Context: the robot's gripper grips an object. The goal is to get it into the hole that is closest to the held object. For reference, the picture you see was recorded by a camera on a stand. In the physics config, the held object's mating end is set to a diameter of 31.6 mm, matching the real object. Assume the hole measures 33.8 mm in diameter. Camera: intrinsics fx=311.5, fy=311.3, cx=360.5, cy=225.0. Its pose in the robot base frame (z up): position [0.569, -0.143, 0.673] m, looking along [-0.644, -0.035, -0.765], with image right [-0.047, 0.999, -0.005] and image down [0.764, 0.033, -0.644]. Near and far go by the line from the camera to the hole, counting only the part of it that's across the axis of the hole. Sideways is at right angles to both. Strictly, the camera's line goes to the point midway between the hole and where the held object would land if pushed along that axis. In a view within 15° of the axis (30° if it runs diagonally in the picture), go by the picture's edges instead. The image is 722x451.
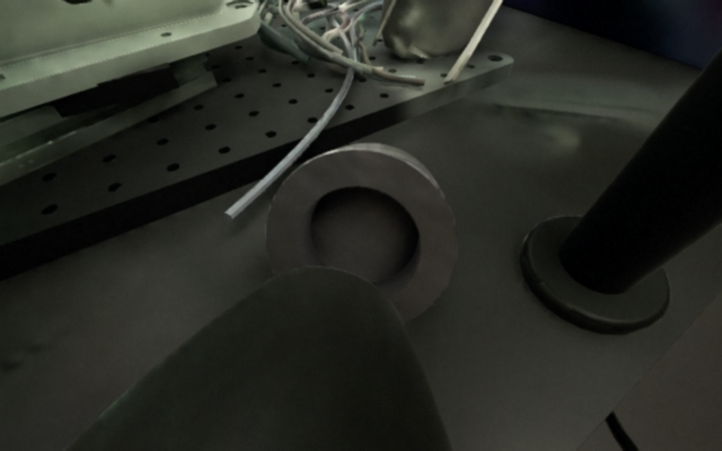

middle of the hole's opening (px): (357, 248)
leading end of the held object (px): (327, 324)
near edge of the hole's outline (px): (380, 190)
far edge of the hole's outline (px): (337, 298)
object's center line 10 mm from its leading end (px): (312, 378)
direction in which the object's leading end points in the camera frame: [0.11, -0.45, 0.89]
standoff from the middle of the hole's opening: 34.6 mm
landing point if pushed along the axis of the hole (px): (357, 248)
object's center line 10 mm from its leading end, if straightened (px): (309, 368)
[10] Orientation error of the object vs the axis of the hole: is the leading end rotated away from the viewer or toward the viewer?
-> toward
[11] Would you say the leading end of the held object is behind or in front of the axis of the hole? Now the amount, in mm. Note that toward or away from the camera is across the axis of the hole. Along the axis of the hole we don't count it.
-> 0.1 mm in front
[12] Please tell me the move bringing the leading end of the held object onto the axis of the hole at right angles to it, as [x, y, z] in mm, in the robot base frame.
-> [0.0, -0.1, 0.0]
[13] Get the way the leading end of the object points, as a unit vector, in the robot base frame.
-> [-0.92, 0.07, -0.39]
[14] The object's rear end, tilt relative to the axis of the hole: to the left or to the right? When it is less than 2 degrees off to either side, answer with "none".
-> right
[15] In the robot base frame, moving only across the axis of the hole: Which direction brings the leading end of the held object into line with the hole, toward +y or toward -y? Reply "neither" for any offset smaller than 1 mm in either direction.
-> neither
